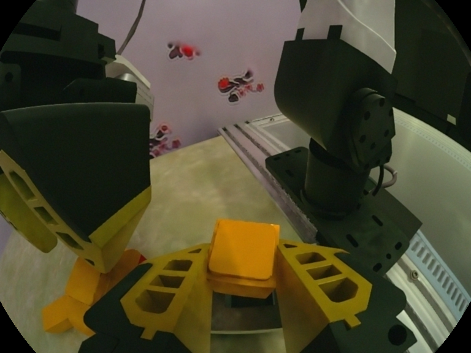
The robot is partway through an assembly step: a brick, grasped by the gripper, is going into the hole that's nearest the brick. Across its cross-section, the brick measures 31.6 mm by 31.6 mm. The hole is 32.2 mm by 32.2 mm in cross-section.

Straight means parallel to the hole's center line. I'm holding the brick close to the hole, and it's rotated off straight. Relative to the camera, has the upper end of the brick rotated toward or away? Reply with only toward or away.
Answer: toward
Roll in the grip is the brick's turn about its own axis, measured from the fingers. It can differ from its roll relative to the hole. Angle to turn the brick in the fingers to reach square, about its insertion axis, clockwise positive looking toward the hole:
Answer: -11°
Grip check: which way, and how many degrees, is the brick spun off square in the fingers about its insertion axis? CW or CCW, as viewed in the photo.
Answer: CW 11°
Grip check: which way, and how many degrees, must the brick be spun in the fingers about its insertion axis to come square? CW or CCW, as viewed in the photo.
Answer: CCW 11°
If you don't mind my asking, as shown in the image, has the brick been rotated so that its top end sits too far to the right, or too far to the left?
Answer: Its top end sits 4° too far to the right.
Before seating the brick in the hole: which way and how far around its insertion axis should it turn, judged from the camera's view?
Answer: counterclockwise 10°
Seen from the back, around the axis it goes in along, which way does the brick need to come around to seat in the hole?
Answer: Counterclockwise
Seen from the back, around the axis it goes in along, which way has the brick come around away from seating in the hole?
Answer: Clockwise
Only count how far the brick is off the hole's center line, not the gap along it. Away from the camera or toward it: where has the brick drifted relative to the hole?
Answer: Away from it
